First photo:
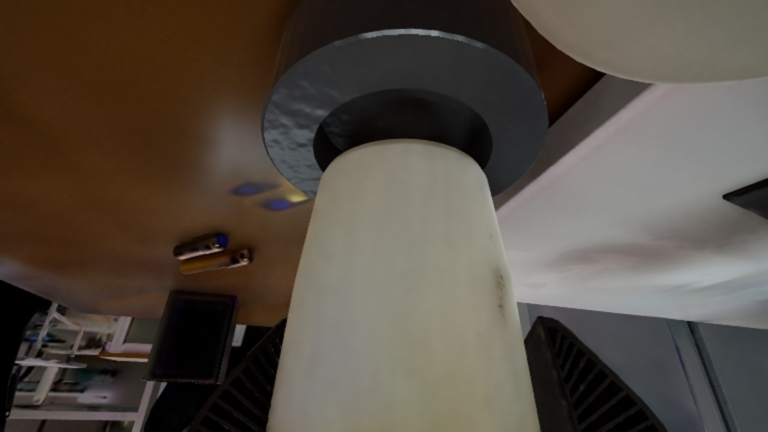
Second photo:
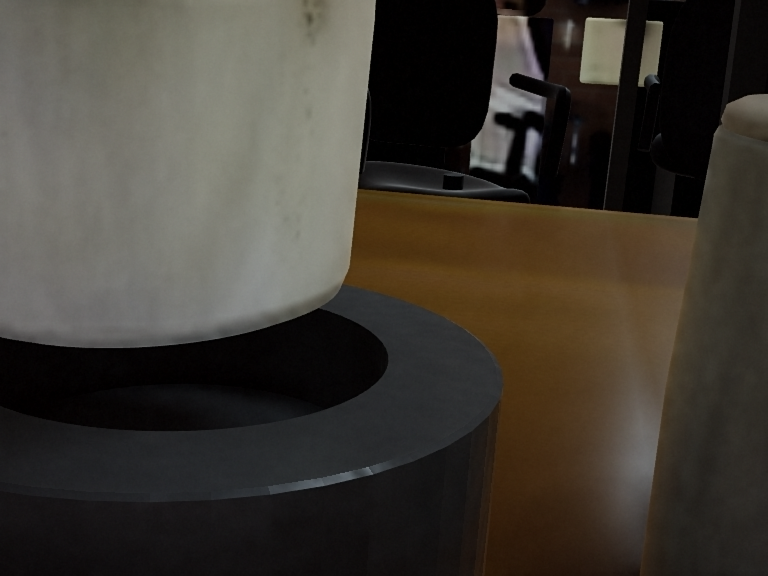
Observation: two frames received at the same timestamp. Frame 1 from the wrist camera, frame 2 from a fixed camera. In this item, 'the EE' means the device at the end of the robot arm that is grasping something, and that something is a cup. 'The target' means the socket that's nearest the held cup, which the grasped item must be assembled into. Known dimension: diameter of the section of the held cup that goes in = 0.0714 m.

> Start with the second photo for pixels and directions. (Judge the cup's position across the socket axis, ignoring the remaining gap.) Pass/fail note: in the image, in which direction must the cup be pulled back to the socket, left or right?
Right
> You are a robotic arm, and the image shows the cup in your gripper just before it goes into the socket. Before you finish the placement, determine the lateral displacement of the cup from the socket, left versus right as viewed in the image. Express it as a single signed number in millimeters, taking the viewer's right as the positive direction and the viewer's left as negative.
-4.6 mm
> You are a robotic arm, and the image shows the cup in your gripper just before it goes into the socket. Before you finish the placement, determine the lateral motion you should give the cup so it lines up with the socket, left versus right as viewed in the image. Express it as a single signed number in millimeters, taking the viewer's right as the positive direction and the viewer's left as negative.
+4.6 mm
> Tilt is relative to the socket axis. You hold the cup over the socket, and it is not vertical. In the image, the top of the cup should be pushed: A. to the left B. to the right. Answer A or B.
B
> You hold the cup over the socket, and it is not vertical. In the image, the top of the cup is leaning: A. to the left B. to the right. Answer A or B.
A
